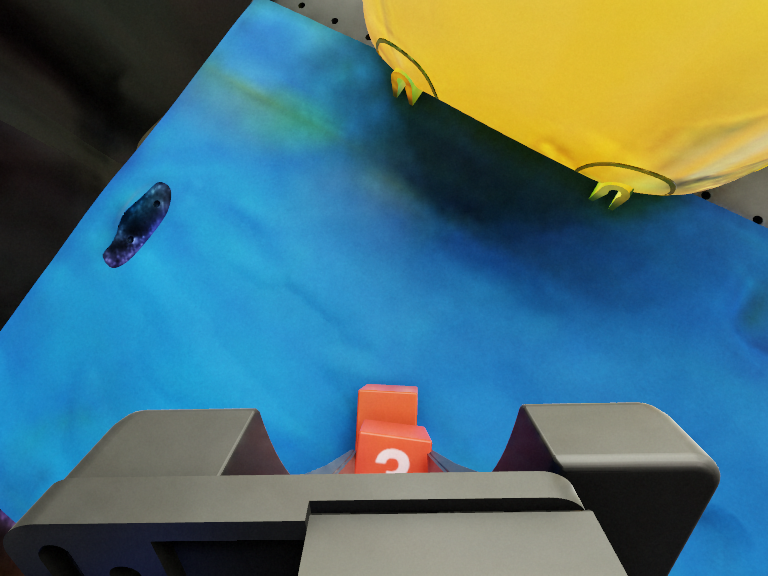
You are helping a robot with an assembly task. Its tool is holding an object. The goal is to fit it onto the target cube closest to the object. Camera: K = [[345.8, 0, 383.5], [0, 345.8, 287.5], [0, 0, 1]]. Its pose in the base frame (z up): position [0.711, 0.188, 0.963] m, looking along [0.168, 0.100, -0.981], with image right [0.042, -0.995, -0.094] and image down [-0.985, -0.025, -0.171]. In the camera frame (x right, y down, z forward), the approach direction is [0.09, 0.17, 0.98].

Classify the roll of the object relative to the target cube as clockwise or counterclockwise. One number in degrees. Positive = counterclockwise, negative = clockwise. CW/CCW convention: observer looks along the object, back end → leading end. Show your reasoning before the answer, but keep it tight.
Across its leading end, its midline runs from (360, 451) to (422, 459)
Matched to the target cube, that would run from (359, 453) to (422, 456)
So it's rolled about 4° clockwise
Answer: -4
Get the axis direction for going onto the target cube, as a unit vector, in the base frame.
[0.00, 0.00, -1.00]
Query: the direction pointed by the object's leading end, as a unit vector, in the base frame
[-0.03, 0.08, -1.00]
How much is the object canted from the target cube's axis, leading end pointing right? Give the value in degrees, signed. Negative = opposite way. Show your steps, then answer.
Leading end at (391, 455)
20 mm back along its center line: (391, 468)
If it were straight, that would be at (387, 469)
The difference has a component of 3.7 px right
At about 2.38 px/mm, that's 3.7 / 2.38 = 1.6 mm
Its back end leans asin(1.6 / 20) = 5° that way, so its leading end points left
Answer: -5
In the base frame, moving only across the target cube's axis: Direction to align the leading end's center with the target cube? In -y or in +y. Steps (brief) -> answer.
Move right ≈ -2.4 mm, along [0.04, -1.00, 0.00]
Move down in the image ≈ -14.3 mm, along [-1.00, -0.04, 0.00]
y: -2.4 × -1.0 + -14.3 × -0.04 = 3.0 mm
Answer: +y
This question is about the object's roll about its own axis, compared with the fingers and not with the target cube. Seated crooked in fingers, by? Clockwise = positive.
+8°
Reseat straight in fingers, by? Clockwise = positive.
-8°
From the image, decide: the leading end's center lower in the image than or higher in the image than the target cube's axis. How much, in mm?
Lower, 14.3 mm
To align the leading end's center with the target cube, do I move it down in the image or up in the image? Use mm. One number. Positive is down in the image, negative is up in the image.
-14.3
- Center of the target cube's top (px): (386, 422)
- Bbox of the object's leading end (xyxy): [355, 418, 425, 493]
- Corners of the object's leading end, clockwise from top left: (364, 418), (425, 426), (419, 493), (355, 485)
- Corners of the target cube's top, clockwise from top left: (357, 389), (417, 392), (416, 457), (354, 453)
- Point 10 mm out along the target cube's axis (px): (384, 427)
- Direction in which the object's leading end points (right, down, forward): [0.02, 0.20, 0.98]
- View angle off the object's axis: 14 degrees
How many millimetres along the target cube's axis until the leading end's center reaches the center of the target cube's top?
Hard to tell from nearly end-on: probably 0 to 15 mm. A side view would settle it.
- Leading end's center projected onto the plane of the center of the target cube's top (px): (391, 454)
